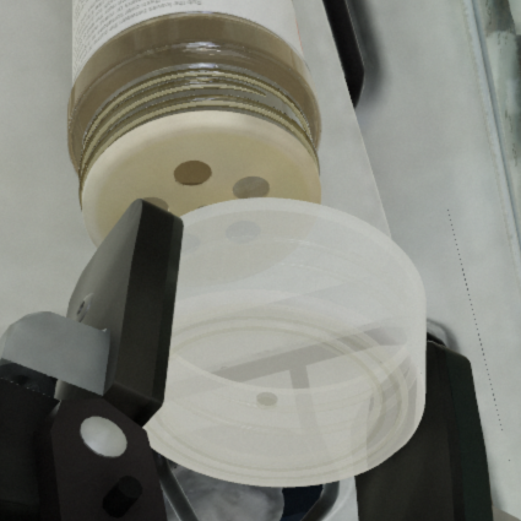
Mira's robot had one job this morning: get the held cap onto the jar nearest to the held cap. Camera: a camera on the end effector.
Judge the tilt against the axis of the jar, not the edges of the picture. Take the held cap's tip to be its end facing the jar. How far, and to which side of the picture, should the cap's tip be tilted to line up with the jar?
11° to the left

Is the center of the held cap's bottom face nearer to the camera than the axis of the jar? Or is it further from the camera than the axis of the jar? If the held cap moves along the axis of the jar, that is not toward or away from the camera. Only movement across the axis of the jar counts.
Nearer

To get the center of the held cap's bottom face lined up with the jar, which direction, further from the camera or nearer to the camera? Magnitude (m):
Further, 0.0054 m

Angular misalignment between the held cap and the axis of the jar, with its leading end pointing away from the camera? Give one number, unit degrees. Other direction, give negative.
1

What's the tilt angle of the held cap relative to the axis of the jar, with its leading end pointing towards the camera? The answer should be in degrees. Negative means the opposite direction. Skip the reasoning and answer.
-1
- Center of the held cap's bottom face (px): [278, 301]
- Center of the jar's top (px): [204, 211]
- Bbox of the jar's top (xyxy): [82, 122, 322, 290]
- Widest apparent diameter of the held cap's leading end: 296 px
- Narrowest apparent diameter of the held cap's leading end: 193 px
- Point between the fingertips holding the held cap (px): [271, 316]
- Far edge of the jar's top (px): [215, 289]
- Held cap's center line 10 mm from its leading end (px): [272, 355]
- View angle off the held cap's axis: 50°
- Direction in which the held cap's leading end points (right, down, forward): [0.05, -0.67, 0.74]
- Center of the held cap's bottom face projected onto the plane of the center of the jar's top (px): [260, 181]
